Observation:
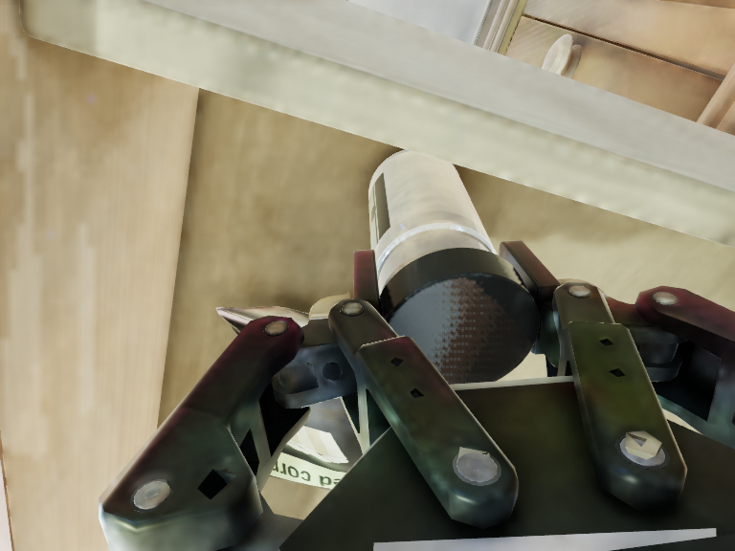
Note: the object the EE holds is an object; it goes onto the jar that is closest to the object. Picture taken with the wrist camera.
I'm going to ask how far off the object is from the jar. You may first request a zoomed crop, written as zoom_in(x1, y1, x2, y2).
zoom_in(310, 180, 580, 450)
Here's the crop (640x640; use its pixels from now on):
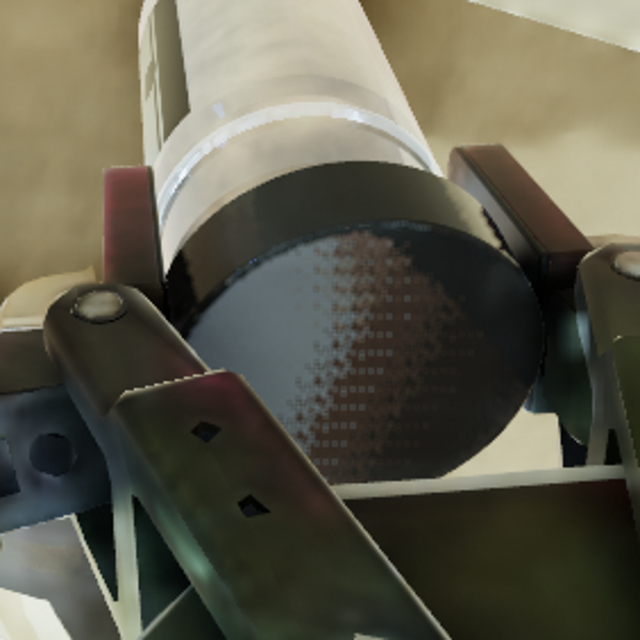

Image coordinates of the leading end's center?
[332, 311]

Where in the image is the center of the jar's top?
[314, 293]

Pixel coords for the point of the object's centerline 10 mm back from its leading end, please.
[351, 365]

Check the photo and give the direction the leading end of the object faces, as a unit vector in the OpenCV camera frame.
[-0.09, -0.58, 0.81]

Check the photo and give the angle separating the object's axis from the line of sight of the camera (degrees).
42

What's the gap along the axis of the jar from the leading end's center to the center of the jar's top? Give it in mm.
8 mm

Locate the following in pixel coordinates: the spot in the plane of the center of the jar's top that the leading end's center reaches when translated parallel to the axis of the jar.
[323, 276]

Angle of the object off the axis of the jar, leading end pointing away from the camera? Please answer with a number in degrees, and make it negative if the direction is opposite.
-4

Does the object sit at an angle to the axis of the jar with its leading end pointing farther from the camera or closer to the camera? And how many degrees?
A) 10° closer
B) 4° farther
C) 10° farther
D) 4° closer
D

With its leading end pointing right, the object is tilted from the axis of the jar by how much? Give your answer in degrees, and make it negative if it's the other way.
-4

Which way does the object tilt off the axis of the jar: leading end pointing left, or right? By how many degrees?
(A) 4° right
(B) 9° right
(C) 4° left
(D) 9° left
C

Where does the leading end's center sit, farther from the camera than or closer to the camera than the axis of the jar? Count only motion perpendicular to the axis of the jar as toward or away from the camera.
closer
